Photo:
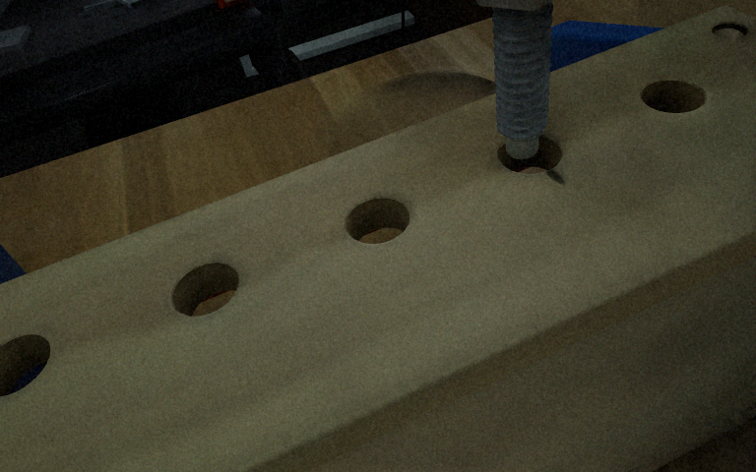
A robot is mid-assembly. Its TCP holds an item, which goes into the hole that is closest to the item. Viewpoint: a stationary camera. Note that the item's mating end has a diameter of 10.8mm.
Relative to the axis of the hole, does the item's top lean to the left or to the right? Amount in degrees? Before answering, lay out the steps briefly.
Leading end at [522, 149]
30 mm back along its center line: [522, 36]
If it were straight, that would be at [525, 28]
The difference has a component of 3.4 px to the left
At about 5.31 px/mm, that's 3.4 / 5.31 = 0.6 mm
Its top leans asin(0.6 / 30) = 1° that way, so its leading end points to the right
Answer: Left, 1 degree
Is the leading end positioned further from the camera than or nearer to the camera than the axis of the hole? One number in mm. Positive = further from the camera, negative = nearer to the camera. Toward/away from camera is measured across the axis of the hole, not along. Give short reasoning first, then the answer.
Leading end at [522, 149], hole at [530, 153]
Gap along the axis ≈ 2.6 mm
Pushed straight in, it lands at [521, 158]
Its miss has a component of 5.1 px nearer to the camera
Scale that way ≈ 2.7 px/mm
Offset = 5.1 / 2.7 = 1.9 mm
Answer: -1.9
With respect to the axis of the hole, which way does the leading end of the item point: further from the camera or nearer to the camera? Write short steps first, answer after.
Leading end at [522, 149]
30 mm back along its center line: [522, 36]
If it were straight, that would be at [525, 28]
The difference has a component of 7.3 px nearer to the camera
At about 2.57 px/mm, that's 7.3 / 2.57 = 2.8 mm
Its top leans asin(2.8 / 30) = 5° that way, so its leading end points further from the camera
Answer: Further
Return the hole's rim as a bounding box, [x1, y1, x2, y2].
[499, 134, 561, 172]
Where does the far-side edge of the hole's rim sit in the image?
[530, 134]
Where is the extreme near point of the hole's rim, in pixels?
[529, 173]
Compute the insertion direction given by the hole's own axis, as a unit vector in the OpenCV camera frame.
[0.15, 0.68, 0.71]
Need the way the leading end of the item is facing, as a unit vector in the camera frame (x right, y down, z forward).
[0.19, 0.61, 0.77]
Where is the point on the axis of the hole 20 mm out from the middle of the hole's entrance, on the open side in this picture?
[533, 79]
